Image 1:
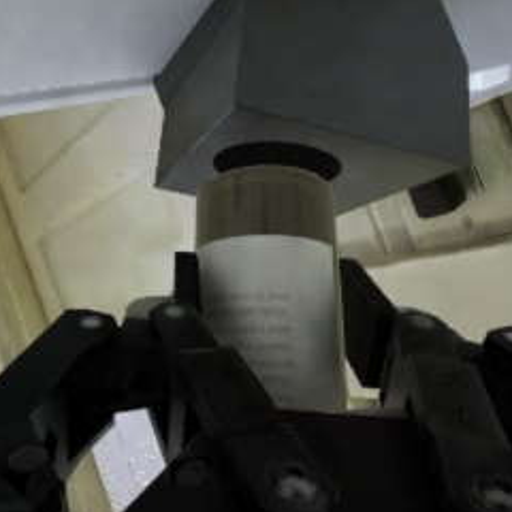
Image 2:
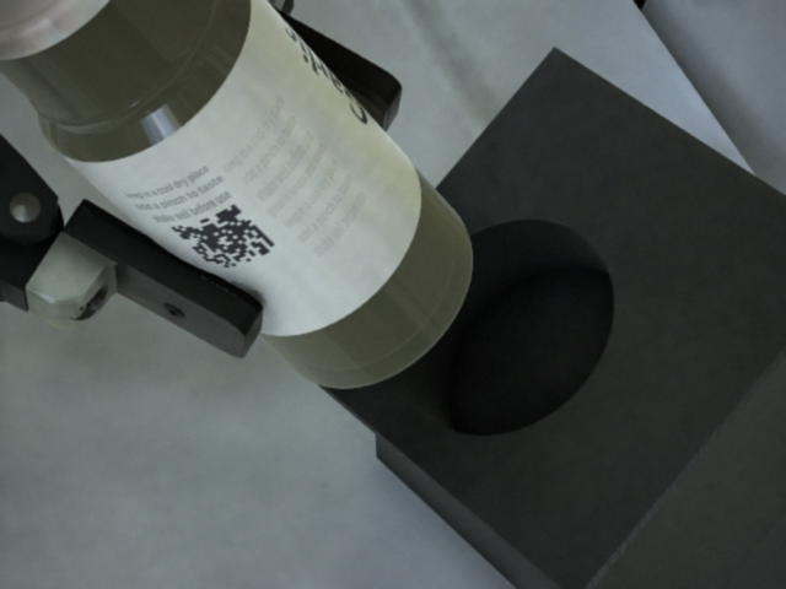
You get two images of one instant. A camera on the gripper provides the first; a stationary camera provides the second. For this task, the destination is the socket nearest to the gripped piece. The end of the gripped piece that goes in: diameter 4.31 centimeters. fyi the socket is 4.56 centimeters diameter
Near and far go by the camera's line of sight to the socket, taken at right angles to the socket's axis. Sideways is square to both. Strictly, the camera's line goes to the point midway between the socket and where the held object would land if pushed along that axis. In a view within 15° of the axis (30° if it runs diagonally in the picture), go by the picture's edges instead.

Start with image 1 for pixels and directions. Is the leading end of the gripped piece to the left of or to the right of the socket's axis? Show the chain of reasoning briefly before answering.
Leading end at (263, 191), socket at (275, 167)
Gap along the axis ≈ 16.1 mm
Pushed straight in, it lands at (267, 146)
Its miss has a component of 9.9 px to the left
Scale that way ≈ 2.94 px/mm
Offset = 9.9 / 2.94 = 3.4 mm
Final answer: left
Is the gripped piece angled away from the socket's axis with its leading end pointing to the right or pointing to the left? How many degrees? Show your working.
Leading end at (263, 191)
50 mm back along its center line: (266, 349)
If it were straight, that would be at (250, 349)
The difference has a component of 15.3 px to the right
At about 3.46 px/mm, that's 15.3 / 3.46 = 4.4 mm
Its rear end leans asin(4.4 / 50) = 5° that way, so its leading end points to the left
Final answer: left, 5 deg
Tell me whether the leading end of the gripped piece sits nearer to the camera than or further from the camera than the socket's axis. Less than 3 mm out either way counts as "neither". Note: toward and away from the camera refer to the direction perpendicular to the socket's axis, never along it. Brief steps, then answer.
Image 1: leading end at (263, 191), socket at (275, 167)
Image 2: leading end at (378, 295), socket at (504, 325)
Let g be the gap along the axis, d the offset away from image 1's camera, and s the offset to the right in image 1
s ≈ -3.4 mm
In image 1 it looks 8.0 mm out along the axis: 0.93 g + 0.37 d = 8.0
In image 2 it looks 21.2 mm out along the axis: 0.6 g - 0.69 d + 0.41 s = 21.2
Solving: g = 16.1 mm, d = -18.8 mm
Final answer: nearer
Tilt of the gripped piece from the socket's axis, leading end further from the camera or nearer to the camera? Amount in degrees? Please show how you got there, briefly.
If it were straight, the gripped piece would be seen about 71° from end-on
It's seen about 67° from end-on
Its rear end leans 71 - 67 = 4° nearer to the camera, so its leading end points further from the camera
Final answer: further, 4 deg
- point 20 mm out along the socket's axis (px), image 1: (271, 220)
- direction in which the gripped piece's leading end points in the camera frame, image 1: [0.05, -0.94, 0.35]
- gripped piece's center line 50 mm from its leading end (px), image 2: (237, 151)
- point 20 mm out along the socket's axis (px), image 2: (458, 280)
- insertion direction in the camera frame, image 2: [0.46, 0.43, 0.78]
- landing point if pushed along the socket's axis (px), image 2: (417, 330)
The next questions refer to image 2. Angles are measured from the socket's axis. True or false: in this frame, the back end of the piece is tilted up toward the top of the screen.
True
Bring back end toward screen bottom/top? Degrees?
Toward screen bottom, 2°
